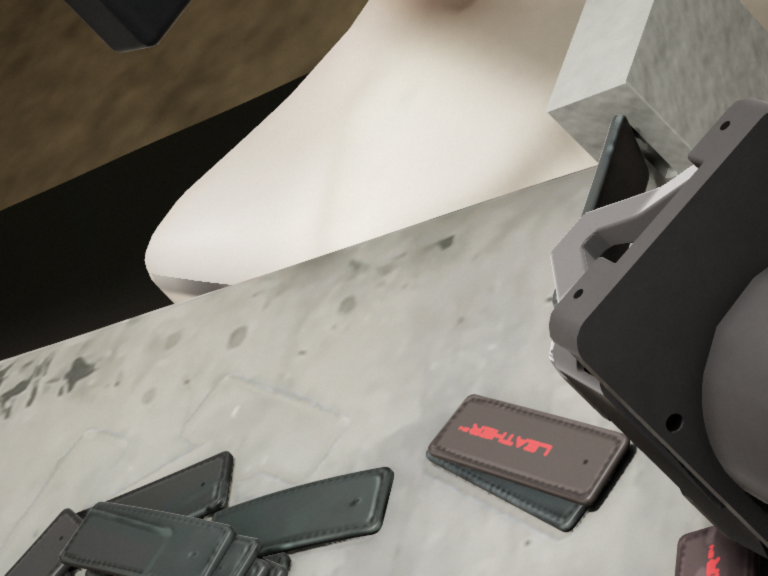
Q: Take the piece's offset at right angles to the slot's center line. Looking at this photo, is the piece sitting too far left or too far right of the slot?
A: It's sitting too far left.

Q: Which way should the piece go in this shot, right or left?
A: It should go right.

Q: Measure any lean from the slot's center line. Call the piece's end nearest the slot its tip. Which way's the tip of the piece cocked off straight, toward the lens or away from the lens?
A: Away

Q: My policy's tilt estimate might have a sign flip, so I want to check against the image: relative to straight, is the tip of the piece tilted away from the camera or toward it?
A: The tip is tilted away from the camera.

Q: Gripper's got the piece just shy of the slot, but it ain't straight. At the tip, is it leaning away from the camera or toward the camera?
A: Away

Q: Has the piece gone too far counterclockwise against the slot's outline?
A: No

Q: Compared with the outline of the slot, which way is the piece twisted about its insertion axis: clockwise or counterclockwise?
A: It's twisted clockwise.

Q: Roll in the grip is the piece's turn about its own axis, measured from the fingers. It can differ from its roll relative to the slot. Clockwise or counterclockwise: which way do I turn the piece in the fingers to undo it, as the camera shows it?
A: counterclockwise

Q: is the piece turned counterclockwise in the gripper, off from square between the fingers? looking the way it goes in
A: no

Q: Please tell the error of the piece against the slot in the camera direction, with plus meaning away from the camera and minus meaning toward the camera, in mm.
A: -4.5 mm

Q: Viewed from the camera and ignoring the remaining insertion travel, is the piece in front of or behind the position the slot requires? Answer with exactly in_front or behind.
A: in_front
